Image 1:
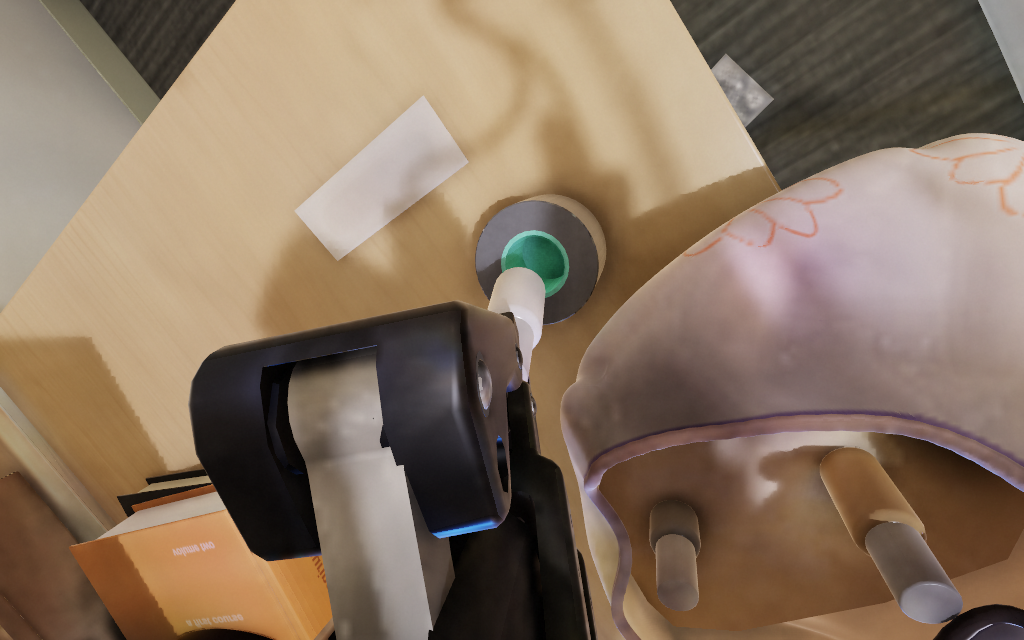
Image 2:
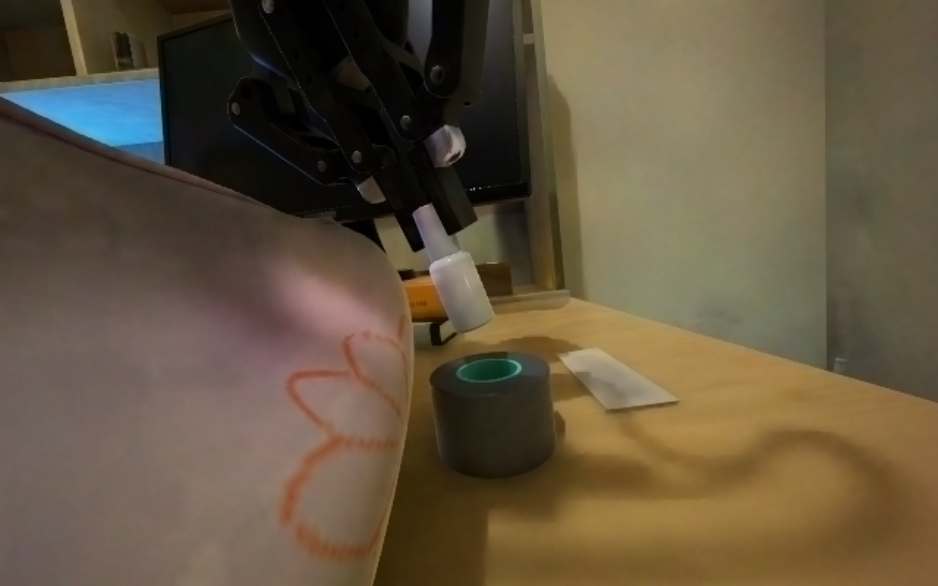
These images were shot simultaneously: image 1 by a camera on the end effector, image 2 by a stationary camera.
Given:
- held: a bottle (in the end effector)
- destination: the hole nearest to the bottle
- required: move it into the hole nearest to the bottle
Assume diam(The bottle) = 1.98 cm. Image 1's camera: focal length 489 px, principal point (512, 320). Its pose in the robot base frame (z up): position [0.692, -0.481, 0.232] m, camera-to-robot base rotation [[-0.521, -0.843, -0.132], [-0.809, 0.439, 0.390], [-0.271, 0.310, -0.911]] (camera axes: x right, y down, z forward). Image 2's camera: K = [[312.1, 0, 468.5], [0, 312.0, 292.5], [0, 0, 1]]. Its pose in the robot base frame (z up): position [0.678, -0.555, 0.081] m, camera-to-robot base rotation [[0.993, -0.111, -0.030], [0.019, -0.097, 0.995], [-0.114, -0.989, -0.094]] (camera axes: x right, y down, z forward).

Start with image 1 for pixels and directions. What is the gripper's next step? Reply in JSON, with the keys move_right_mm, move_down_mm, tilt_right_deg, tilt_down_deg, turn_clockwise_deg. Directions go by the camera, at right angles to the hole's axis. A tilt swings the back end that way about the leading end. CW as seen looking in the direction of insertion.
{"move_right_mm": 1.0, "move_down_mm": -5.2, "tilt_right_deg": -10, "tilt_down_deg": -12, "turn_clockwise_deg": 0}
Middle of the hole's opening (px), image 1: (534, 265)
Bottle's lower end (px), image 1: (520, 289)
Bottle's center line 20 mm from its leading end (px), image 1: (515, 315)
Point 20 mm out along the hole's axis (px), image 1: (522, 276)
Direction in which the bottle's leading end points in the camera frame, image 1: [0.10, -0.51, 0.85]
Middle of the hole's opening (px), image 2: (488, 369)
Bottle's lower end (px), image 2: (475, 325)
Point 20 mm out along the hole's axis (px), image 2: (483, 326)
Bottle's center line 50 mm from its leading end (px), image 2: (432, 221)
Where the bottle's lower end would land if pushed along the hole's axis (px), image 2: (480, 367)
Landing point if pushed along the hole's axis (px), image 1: (532, 277)
